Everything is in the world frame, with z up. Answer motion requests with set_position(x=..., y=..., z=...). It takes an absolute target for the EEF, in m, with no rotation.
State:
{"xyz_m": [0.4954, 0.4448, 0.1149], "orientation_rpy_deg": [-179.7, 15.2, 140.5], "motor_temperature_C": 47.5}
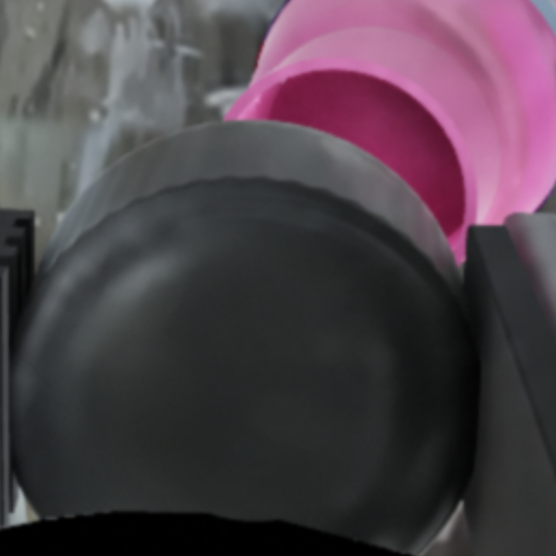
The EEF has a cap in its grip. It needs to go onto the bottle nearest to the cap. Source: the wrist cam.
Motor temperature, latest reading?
47.5 C
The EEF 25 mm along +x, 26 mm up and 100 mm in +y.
set_position(x=0.5204, y=0.5448, z=0.1409)
